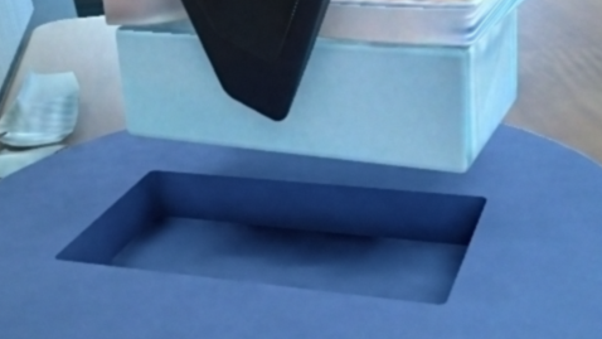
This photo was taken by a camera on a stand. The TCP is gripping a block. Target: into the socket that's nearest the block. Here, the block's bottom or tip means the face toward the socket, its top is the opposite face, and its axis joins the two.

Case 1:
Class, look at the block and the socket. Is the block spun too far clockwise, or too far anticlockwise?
clockwise

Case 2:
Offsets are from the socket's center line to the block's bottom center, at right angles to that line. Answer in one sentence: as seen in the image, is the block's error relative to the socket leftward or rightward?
Its error is rightward.

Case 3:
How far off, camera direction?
16.8 mm too far from the camera.

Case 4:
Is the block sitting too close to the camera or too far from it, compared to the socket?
Too far
